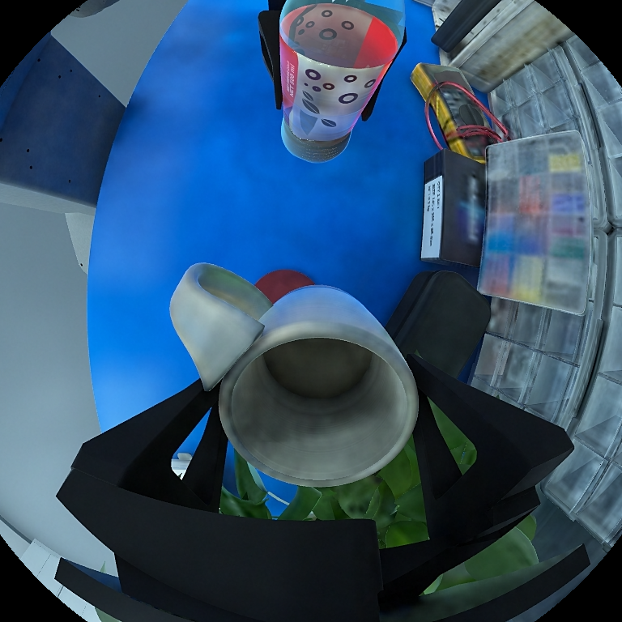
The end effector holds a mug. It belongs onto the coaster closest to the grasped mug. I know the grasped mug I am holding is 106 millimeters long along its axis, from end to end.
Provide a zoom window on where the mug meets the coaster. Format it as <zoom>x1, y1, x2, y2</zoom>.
<zoom>190, 200, 430, 440</zoom>
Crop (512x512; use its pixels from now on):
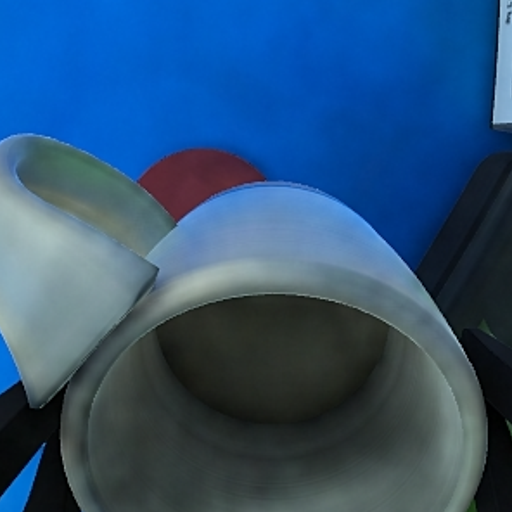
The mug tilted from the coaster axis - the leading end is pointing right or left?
right
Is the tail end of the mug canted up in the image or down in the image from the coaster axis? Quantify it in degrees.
1° down
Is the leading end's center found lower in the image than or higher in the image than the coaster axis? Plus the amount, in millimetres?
6.5 mm lower
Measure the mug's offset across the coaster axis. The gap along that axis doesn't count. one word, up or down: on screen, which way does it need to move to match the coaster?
up
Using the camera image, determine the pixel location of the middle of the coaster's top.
(202,230)
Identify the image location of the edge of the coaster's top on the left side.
(120,231)
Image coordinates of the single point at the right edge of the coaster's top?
(284,229)
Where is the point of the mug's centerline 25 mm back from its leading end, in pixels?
(274,326)
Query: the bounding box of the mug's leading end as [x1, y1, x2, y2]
[152, 180, 390, 409]
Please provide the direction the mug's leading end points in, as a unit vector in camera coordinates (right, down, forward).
[0.00, -0.18, 0.98]
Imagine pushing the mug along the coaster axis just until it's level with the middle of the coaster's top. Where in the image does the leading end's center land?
(244,241)
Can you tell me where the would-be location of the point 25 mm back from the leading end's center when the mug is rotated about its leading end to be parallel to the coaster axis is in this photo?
(283,324)
